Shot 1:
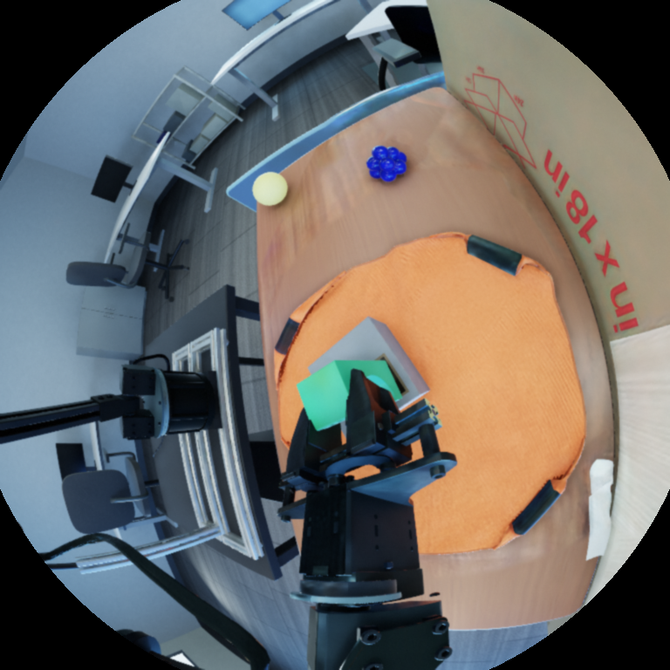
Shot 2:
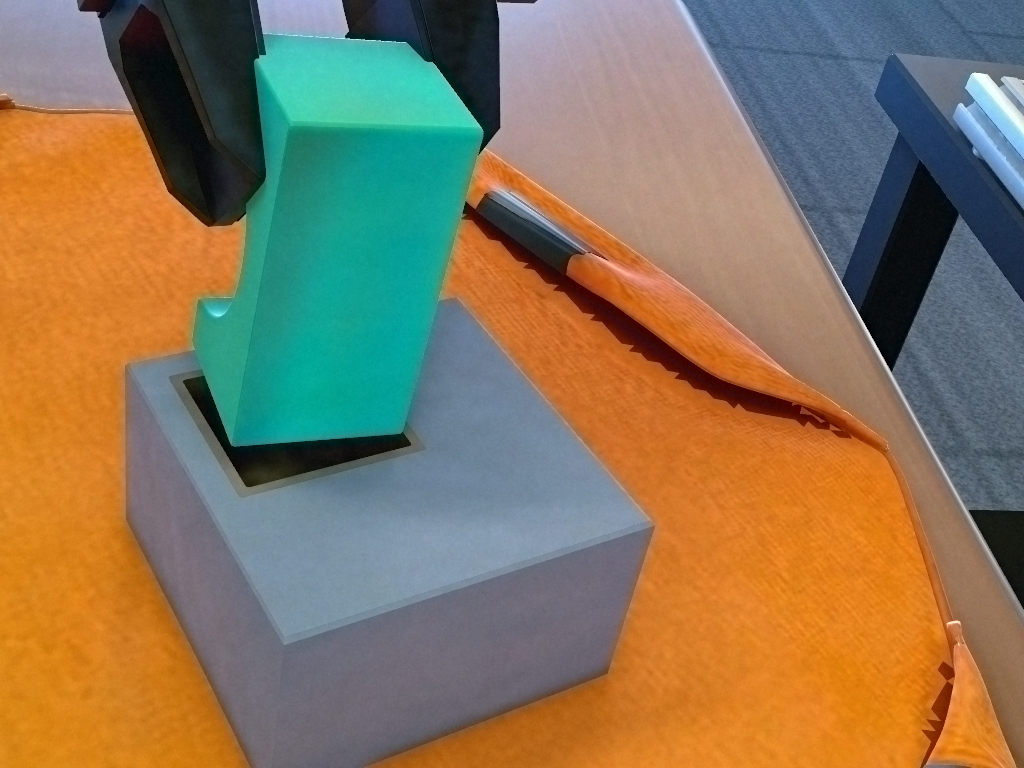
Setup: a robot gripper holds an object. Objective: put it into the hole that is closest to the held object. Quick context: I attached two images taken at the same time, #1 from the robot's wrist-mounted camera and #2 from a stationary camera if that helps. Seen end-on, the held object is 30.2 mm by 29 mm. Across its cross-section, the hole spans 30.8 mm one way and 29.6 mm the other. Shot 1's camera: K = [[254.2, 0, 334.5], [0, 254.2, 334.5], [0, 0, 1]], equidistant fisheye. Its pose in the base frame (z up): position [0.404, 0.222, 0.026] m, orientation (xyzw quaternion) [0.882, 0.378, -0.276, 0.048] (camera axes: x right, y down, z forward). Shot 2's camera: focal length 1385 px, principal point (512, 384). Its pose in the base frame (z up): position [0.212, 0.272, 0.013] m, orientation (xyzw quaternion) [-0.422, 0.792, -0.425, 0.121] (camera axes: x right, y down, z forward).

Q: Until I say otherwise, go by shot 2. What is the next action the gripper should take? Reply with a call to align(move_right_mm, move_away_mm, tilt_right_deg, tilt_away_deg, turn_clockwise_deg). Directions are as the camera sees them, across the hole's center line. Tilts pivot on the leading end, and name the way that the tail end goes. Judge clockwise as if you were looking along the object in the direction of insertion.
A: align(0.6, -1.9, -5, -1, -8)
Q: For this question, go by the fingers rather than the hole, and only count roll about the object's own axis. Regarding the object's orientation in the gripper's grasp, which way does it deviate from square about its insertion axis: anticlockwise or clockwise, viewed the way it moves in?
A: Clockwise
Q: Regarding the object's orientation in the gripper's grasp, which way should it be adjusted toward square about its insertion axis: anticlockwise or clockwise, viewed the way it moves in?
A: Anticlockwise
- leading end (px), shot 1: (376, 388)
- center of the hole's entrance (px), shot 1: (377, 385)
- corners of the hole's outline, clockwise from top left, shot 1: (352, 380), (383, 356), (405, 390), (371, 413)
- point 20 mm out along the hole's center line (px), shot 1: (366, 386)
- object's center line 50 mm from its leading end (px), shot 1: (334, 396)
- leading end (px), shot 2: (295, 388)
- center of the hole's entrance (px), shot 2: (296, 412)
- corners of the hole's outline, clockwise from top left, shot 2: (181, 380), (339, 346), (412, 445), (246, 488)
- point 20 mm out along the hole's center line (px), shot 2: (305, 321)
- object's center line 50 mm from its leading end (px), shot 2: (347, 137)
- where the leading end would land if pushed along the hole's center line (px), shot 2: (293, 405)
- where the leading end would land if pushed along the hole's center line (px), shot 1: (378, 387)
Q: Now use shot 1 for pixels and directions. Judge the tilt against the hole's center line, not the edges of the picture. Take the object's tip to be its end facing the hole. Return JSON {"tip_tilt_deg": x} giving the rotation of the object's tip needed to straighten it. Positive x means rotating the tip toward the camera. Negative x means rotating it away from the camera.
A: {"tip_tilt_deg": -5}
